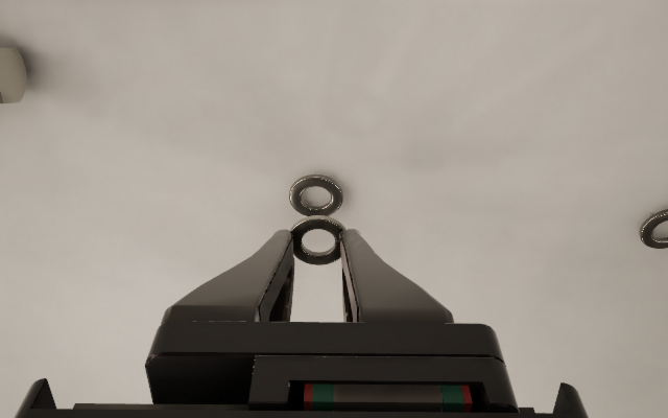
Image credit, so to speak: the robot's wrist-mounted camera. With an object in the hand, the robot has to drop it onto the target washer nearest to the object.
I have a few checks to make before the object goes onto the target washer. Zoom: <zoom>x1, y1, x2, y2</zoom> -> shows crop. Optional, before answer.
<zoom>200, 100, 410, 310</zoom>
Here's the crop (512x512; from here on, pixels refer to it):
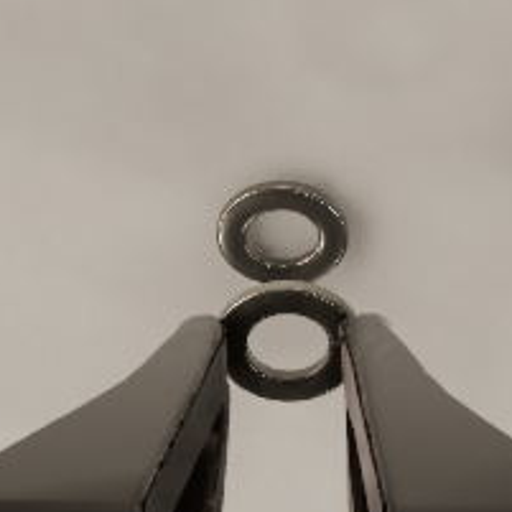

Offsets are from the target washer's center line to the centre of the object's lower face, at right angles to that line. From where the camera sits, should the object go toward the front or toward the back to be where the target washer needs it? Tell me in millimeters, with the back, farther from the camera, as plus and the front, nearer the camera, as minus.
+6.3 mm

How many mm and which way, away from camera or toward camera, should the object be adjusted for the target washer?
6.3 mm away from the camera.

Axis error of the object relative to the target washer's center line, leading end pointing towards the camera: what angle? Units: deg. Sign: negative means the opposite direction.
-6

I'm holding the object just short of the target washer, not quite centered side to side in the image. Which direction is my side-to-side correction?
Leftward.

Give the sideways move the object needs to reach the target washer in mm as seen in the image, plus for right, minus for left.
-1.5 mm

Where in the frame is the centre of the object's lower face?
[288, 338]

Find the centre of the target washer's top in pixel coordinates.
[282, 239]

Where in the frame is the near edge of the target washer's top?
[284, 188]

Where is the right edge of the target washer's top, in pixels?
[349, 243]

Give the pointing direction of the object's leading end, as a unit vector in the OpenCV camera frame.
[0.00, -0.60, 0.80]

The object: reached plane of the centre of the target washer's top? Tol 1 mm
no

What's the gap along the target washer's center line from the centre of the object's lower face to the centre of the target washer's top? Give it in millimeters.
26.7 mm

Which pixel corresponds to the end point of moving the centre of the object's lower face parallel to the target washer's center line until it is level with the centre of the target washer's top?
[294, 207]
